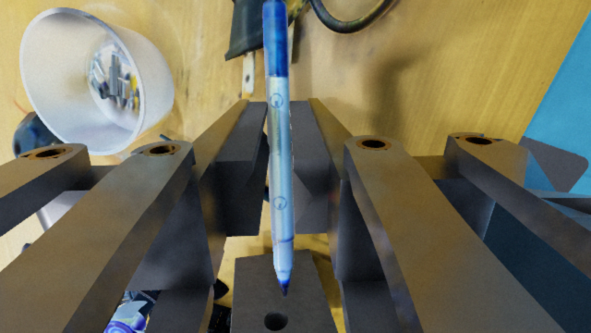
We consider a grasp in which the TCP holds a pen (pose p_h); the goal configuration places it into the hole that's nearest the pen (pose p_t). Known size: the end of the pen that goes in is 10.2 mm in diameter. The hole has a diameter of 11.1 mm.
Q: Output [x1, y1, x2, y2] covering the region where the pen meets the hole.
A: [210, 183, 360, 333]
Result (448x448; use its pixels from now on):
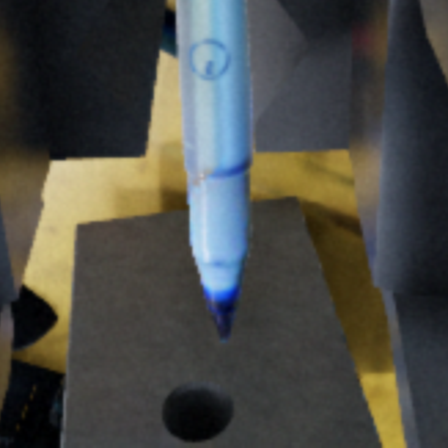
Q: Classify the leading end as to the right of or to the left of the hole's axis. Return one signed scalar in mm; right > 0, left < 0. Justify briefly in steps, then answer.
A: Leading end at [224, 342], hole at [197, 409]
Gap along the axis ≈ 12.0 mm
Pushed straight in, it lands at [228, 402]
Its miss has a component of 30.7 px right
Scale that way ≈ 6.44 px/mm
Offset = 30.7 / 6.44 = 4.8 mm
=> 4.8
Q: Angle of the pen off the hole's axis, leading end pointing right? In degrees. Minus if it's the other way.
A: -1
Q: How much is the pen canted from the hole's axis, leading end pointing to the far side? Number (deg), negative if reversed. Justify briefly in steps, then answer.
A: If it were straight, the pen would be seen about 45° from end-on
It's seen about 56° from end-on
Its back end leans 56 - 45 = 11° to the far side, so its leading end points to the near side
=> -11
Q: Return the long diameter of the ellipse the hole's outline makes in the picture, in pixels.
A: 73 px
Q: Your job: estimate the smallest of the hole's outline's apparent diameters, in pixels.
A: 61 px
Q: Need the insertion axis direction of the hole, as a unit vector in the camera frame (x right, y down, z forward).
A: [0.03, 0.94, 0.34]
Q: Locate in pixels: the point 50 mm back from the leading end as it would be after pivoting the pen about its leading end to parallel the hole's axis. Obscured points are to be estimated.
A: [208, 42]
